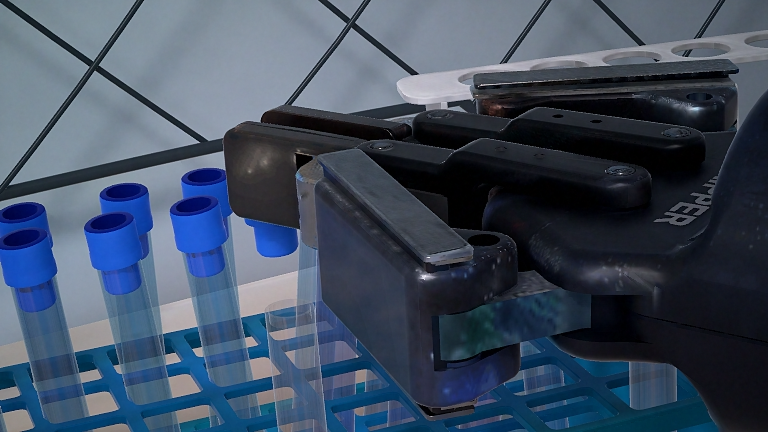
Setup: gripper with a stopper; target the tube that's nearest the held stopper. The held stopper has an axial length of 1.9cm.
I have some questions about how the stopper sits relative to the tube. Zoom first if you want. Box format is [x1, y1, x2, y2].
[190, 190, 360, 360]
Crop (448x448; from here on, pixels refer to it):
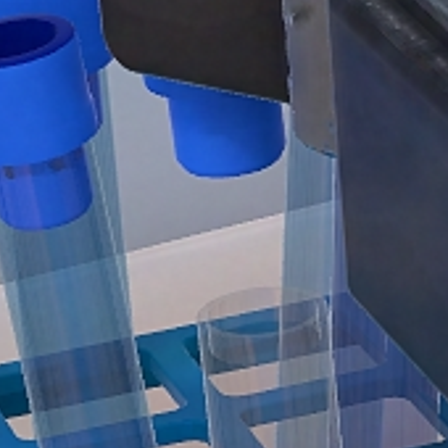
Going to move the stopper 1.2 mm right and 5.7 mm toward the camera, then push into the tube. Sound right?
Yes. It's already straight, so go ahead.
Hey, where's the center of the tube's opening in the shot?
(262, 312)
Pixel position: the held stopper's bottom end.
(232, 159)
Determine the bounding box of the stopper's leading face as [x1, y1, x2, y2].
[177, 138, 287, 180]
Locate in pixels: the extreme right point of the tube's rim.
(318, 306)
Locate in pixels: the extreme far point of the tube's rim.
(259, 291)
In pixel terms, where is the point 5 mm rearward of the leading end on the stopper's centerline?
(225, 107)
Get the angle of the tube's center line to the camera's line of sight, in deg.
67
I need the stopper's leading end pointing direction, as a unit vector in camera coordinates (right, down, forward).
[0.11, 0.93, 0.34]
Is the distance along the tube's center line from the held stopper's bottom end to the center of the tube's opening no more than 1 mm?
No
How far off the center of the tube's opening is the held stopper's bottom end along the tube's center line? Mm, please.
12.6 mm
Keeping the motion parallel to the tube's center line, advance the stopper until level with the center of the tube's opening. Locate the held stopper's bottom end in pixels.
(245, 289)
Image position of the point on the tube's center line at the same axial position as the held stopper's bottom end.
(248, 180)
